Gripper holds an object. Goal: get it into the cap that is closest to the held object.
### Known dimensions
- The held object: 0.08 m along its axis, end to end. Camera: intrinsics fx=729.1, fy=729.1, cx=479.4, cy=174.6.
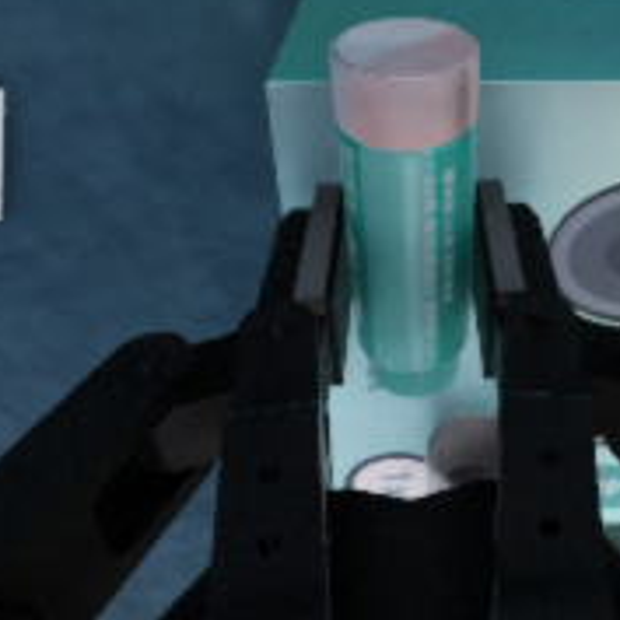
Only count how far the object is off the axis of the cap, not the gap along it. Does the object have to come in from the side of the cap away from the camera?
No

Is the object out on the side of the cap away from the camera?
No

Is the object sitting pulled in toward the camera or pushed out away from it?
Pulled in toward the camera, 3 mm.

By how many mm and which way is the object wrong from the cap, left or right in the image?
15 mm left
